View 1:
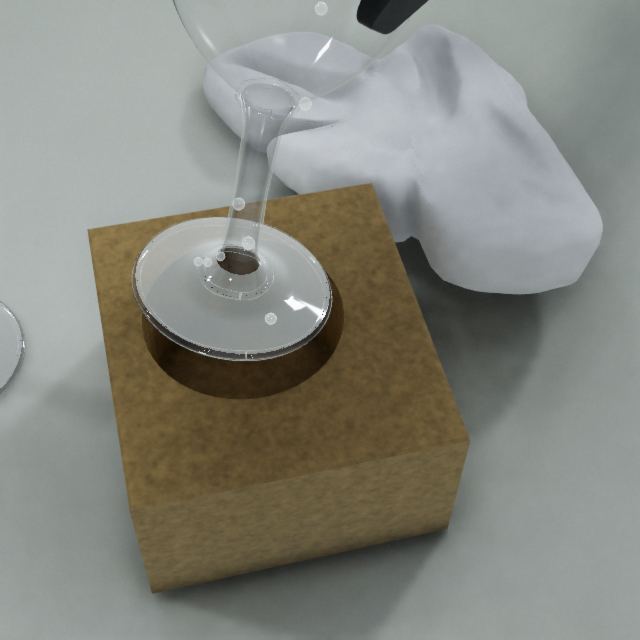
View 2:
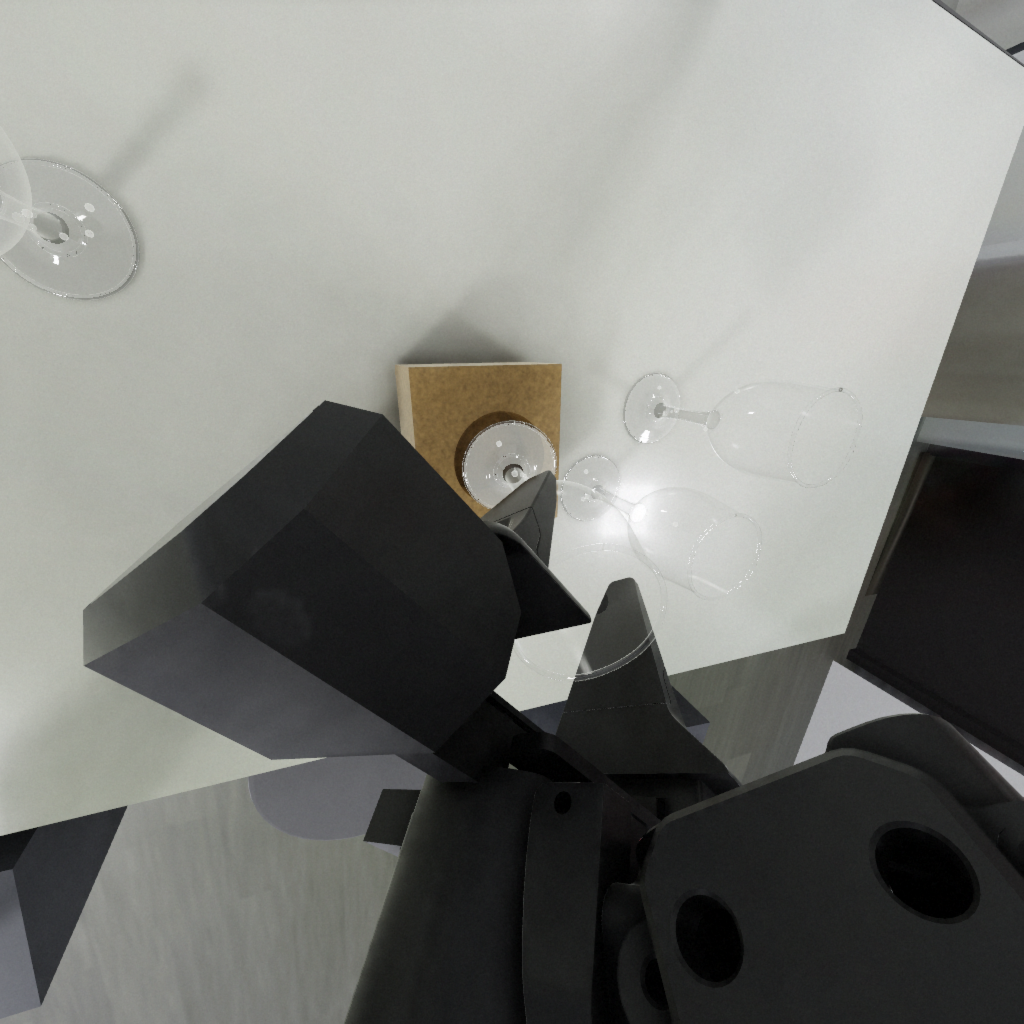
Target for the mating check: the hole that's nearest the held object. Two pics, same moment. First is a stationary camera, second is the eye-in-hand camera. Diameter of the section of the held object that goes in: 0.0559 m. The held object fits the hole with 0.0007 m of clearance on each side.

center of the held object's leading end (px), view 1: [232, 288]
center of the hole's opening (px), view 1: [243, 314]
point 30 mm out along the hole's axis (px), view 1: [238, 244]
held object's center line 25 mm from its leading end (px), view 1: [246, 220]
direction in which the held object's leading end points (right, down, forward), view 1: [-0.20, 0.69, 0.69]
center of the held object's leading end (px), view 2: [509, 467]
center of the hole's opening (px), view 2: [500, 459]
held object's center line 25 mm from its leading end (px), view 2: [517, 482]
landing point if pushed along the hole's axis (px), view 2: [504, 463]
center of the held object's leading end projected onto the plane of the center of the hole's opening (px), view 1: [234, 308]

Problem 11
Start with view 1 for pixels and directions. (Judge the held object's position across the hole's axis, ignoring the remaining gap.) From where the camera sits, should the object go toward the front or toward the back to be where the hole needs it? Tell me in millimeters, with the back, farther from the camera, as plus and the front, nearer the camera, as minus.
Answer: -2 mm

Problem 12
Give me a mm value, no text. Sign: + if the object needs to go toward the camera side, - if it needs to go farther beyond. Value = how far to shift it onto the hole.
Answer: 2

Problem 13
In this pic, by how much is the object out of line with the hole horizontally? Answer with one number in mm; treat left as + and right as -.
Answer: +2 mm

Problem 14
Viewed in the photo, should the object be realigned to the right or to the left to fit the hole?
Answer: Right

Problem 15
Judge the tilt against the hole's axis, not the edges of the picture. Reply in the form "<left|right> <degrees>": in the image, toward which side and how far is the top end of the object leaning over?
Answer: right 11

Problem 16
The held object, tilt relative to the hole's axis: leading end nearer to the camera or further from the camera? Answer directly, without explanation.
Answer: nearer

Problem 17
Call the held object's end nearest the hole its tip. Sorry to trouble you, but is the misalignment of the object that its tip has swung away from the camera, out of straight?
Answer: No
